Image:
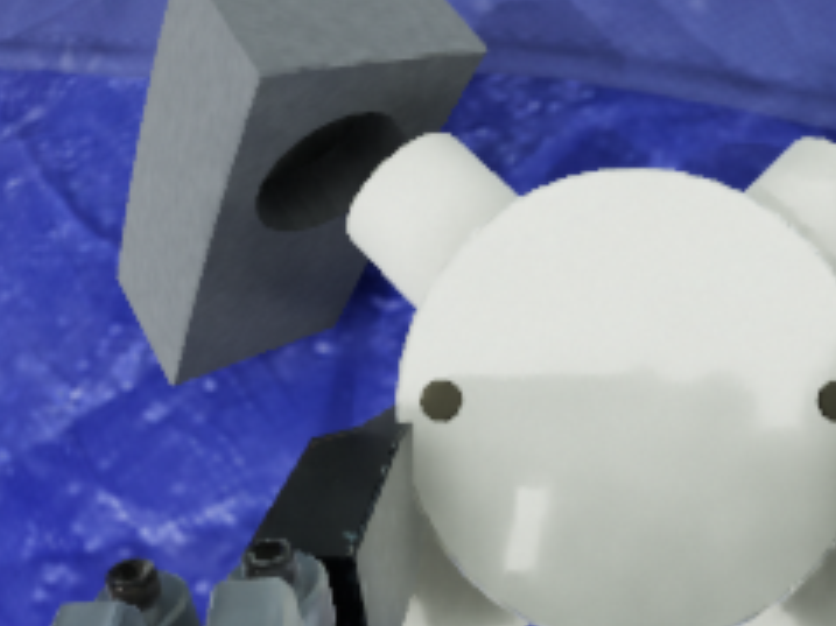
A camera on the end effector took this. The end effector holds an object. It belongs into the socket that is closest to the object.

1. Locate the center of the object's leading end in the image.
x=400, y=186
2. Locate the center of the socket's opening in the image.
x=332, y=174
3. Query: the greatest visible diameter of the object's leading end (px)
145 px
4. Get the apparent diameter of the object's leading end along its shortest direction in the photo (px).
56 px
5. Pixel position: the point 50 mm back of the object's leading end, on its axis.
x=610, y=393
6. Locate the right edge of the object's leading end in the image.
x=453, y=137
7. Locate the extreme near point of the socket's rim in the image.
x=303, y=137
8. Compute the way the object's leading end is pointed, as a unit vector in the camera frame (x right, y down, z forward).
[-0.70, -0.70, 0.12]
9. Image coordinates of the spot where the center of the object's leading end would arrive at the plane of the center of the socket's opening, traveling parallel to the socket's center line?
x=373, y=147
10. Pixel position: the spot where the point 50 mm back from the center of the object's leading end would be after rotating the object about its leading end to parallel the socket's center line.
x=571, y=424
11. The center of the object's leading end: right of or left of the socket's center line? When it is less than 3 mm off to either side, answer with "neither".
Right
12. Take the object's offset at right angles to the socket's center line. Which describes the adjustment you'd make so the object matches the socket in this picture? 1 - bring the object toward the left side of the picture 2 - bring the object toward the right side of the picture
1
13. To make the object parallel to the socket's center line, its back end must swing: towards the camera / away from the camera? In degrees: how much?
Towards, 4°
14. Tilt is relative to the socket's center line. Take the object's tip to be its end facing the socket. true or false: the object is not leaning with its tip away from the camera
true
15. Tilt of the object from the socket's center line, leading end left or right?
Left
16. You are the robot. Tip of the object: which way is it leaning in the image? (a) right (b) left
b
